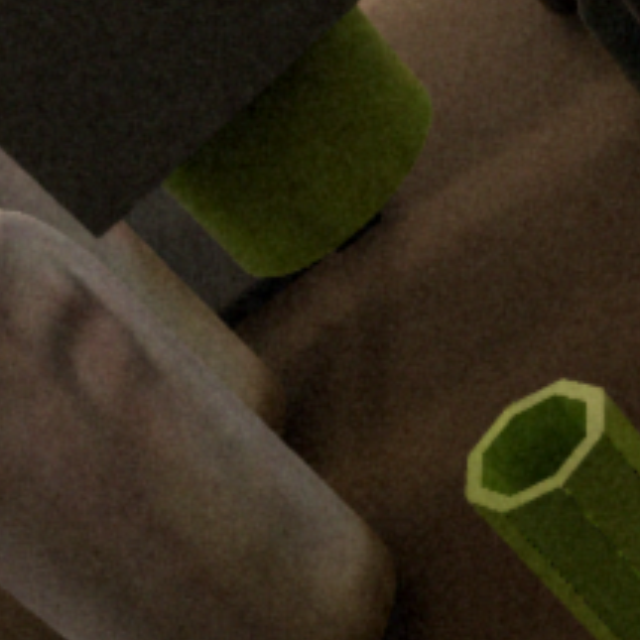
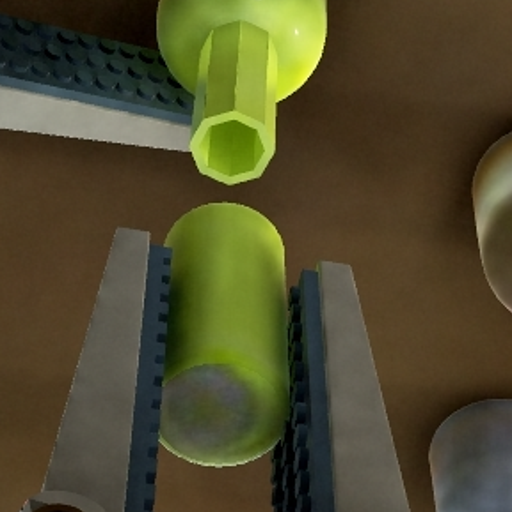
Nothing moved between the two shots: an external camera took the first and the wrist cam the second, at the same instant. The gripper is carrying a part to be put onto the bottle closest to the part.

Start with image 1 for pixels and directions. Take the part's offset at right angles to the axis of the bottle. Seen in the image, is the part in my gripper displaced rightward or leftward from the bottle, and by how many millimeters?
Rightward, 1.8 mm
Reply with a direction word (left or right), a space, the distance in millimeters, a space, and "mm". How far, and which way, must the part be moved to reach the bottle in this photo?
left 1.8 mm
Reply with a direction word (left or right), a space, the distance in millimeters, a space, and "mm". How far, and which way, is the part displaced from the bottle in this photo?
right 1.8 mm
